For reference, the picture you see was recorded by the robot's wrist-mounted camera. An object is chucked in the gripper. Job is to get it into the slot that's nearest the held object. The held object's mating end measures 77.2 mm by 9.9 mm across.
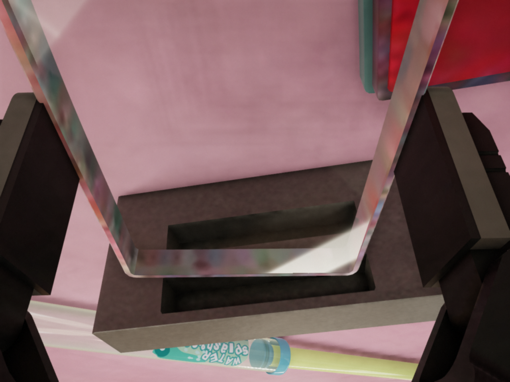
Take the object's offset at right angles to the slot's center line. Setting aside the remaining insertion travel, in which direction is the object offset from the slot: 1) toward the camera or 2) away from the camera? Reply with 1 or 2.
1
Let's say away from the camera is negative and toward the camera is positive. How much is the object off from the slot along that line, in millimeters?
+1.8 mm
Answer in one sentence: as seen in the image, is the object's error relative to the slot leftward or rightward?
Its error is leftward.
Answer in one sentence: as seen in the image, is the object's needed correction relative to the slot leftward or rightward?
Its needed correction is rightward.
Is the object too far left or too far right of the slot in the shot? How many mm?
Left, 4.8 mm
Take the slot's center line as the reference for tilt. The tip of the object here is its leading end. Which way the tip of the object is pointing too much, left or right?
It points too much to the left.
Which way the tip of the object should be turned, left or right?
It should be turned to the right.
